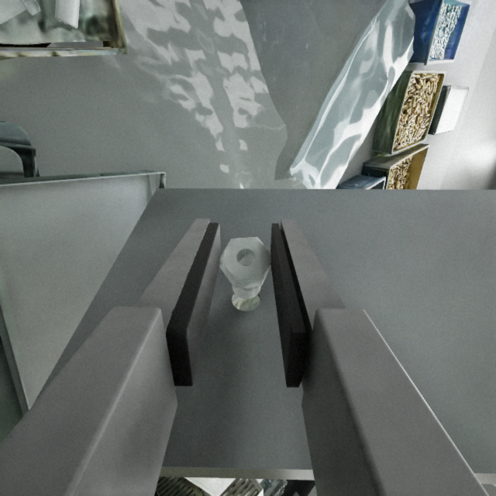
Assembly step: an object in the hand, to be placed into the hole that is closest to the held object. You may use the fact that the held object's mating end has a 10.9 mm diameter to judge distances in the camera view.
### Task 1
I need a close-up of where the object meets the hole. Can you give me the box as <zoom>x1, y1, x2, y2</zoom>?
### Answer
<zoom>170, 190, 320, 340</zoom>
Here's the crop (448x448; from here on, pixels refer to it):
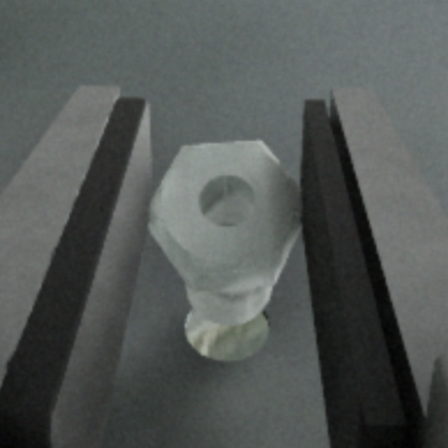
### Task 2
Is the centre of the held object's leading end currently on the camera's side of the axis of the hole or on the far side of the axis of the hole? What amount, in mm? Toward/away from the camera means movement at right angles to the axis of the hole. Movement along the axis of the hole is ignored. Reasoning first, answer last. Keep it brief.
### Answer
Leading end at [229, 285], hole at [227, 326]
Gap along the axis ≈ 8.0 mm
Pushed straight in, it lands at [229, 324]
Its miss has a component of 1.7 px away from the camera
Scale that way ≈ 5.93 px/mm
Offset = 1.7 / 5.93 = 0.3 mm
Answer: Far side, 0.3 mm
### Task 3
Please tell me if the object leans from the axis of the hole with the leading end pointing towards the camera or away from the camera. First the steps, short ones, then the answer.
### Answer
If it were straight, the object would be seen about 41° from end-on
It's seen about 20° from end-on
Its tail end leans 41 - 20 = 21° towards the camera, so its leading end points away from the camera
Answer: Away
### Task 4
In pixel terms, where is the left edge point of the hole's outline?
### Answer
[185, 327]
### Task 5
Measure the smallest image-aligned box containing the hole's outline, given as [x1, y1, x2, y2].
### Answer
[185, 294, 269, 361]
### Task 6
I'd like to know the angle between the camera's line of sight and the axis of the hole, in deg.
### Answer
38 degrees
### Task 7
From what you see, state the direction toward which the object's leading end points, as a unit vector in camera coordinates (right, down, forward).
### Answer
[0.00, 0.47, 0.88]
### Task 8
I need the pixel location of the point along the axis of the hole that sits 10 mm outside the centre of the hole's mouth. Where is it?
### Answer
[226, 276]
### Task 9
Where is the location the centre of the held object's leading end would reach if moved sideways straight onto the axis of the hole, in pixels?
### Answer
[226, 287]
